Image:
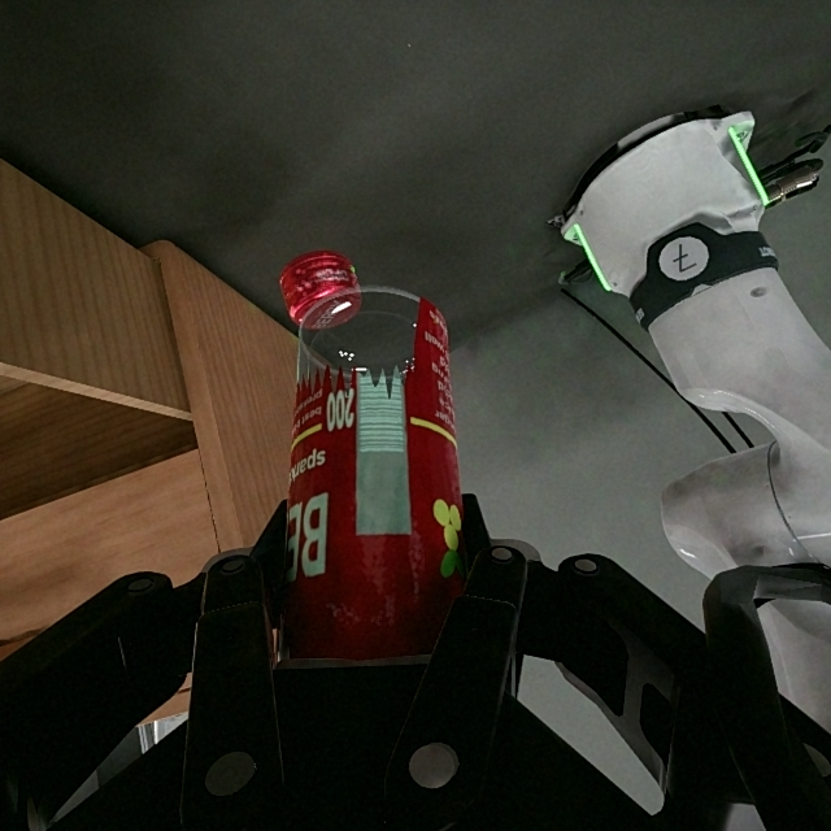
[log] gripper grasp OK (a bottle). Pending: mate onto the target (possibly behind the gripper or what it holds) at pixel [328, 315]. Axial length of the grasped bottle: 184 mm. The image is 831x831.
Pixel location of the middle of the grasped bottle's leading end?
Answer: x=373, y=330
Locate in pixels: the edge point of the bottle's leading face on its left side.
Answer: x=307, y=336
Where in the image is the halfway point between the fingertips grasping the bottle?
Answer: x=380, y=519
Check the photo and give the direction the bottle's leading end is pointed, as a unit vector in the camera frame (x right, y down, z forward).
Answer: [-0.05, -0.87, 0.49]
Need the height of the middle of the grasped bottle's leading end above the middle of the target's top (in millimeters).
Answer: 10 mm
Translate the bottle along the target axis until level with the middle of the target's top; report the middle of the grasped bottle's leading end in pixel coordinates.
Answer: x=366, y=306
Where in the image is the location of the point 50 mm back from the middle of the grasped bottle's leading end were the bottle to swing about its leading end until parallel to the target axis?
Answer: x=413, y=457
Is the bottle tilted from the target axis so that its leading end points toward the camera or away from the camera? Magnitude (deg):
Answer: Away, 17 degrees
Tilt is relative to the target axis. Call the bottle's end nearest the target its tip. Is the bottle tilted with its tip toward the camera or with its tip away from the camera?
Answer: It's tilted 17° with its tip away from the camera.
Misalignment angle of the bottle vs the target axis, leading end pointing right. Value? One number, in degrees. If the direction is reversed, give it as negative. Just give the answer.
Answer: +14
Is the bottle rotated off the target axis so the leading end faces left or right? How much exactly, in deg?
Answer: Right, 14 degrees
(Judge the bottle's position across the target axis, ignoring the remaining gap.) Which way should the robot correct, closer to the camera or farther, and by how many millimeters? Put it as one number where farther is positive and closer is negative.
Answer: -2 mm
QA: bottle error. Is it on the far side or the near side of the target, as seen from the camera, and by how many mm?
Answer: Far side, 2 mm
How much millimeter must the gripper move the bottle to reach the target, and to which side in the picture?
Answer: 14 mm to the left
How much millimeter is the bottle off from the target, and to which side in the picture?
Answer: 14 mm to the right
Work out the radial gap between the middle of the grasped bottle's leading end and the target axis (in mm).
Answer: 14 mm
